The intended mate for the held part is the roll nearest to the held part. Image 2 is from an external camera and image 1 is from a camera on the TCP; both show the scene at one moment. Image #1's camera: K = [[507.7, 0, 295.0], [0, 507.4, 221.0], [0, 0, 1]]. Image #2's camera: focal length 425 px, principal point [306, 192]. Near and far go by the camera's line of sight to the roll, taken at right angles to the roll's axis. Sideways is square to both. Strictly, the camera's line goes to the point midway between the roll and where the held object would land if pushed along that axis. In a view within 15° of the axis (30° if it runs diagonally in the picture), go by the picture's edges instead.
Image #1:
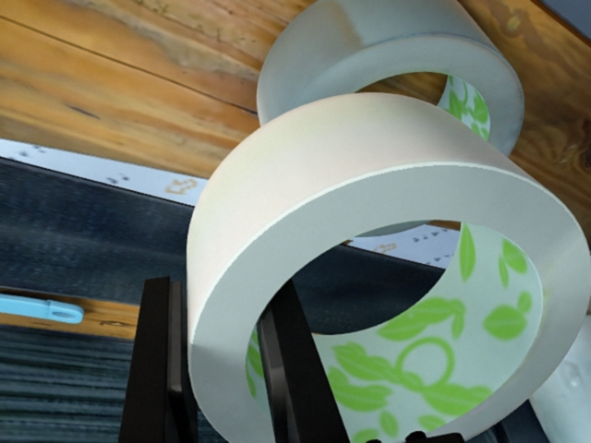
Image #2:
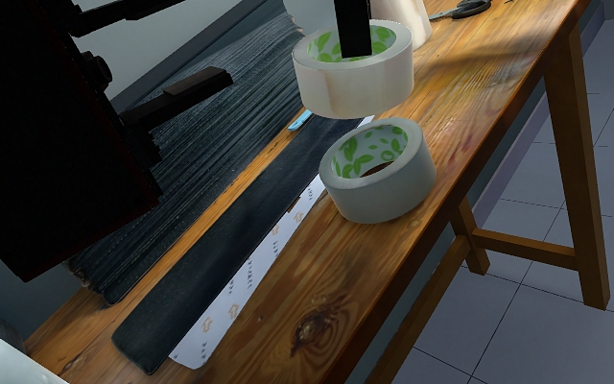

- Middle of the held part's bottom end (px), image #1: [349, 248]
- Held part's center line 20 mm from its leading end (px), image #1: [367, 286]

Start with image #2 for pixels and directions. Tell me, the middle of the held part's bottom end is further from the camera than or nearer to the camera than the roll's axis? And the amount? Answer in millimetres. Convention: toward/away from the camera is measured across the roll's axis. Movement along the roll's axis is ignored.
29.6 mm further
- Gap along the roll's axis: 48.6 mm
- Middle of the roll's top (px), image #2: [368, 150]

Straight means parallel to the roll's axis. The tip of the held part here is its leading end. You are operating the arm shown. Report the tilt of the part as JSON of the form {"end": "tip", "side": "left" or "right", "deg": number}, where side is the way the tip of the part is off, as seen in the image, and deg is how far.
{"end": "tip", "side": "left", "deg": 16}

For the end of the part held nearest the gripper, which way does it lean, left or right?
right
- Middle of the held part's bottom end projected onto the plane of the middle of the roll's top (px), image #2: [375, 130]
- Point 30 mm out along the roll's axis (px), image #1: [421, 208]

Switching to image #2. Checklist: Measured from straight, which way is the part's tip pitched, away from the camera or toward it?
The tip is pitched 5° away from the camera.

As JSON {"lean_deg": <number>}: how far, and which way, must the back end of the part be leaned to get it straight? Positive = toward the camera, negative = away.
{"lean_deg": -5}
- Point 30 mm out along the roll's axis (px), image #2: [355, 125]

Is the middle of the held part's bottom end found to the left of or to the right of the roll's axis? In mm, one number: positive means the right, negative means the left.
+14.6

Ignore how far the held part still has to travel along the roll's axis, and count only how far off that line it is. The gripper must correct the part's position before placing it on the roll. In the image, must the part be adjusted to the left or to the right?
To the left
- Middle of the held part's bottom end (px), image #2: [356, 89]
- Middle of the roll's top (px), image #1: [397, 155]
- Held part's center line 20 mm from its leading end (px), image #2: [354, 69]
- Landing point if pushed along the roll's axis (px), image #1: [320, 151]
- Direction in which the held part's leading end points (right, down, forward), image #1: [-0.18, -0.52, 0.83]
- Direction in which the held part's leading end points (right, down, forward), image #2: [0.18, 0.75, 0.64]

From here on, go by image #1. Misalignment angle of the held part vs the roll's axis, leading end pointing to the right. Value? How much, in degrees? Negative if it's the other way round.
-7
